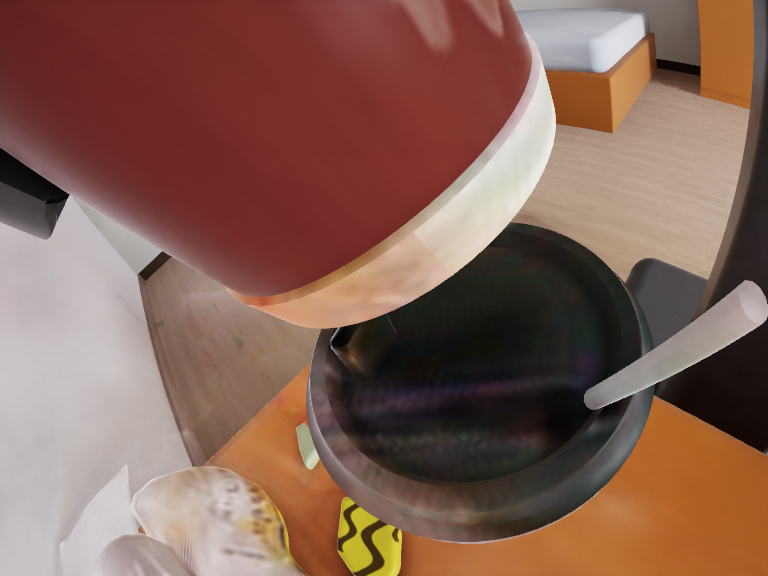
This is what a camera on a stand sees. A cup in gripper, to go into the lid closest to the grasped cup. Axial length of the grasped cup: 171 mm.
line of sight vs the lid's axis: 37.3°
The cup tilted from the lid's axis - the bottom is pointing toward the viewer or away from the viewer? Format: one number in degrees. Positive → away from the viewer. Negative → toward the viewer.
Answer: 4.8
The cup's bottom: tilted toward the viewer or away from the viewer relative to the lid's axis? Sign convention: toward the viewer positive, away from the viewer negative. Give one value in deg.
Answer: -4.8
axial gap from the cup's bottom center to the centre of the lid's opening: 38.9 mm
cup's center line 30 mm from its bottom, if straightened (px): (315, 15)
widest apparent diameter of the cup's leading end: 349 px
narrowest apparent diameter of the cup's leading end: 187 px
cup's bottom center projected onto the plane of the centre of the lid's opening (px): (437, 304)
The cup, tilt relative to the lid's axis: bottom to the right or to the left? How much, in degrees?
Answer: right, 16.3°
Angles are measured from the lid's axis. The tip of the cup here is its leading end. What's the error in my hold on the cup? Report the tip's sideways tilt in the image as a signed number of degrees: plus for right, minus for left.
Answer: 16.3°
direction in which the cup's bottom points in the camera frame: [0.58, 0.49, 0.65]
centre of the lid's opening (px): (465, 330)
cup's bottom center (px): (383, 168)
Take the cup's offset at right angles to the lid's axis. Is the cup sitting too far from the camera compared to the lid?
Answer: Yes
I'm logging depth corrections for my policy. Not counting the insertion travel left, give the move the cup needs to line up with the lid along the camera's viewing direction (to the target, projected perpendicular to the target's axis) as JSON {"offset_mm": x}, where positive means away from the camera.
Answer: {"offset_mm": -10.4}
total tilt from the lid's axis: 16.9°
